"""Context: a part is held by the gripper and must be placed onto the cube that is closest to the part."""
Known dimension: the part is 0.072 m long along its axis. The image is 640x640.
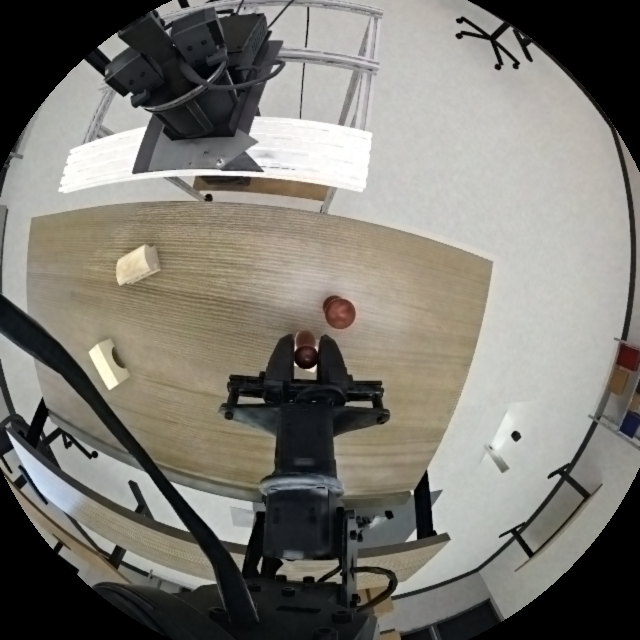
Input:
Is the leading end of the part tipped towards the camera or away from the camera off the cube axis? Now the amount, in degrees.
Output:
3° away
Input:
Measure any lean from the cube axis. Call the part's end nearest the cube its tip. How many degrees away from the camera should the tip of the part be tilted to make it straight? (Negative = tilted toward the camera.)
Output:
-3°
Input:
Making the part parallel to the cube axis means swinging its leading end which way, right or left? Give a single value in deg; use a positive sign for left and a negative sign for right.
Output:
0
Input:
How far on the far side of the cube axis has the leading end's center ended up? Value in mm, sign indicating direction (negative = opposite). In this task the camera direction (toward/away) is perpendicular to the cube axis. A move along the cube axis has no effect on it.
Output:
-20.2
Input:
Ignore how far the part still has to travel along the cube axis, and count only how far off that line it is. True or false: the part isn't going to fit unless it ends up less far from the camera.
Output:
False
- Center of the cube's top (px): (306, 356)
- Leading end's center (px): (305, 337)
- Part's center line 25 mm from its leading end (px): (305, 343)
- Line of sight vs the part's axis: 13°
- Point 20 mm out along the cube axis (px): (306, 363)
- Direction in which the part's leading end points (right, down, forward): [-0.06, -0.15, 0.99]
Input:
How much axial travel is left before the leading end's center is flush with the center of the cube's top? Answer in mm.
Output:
Hard to tell at this size: roughly 0 to 17 mm. A closer look would settle it.
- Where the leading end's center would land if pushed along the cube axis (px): (305, 337)
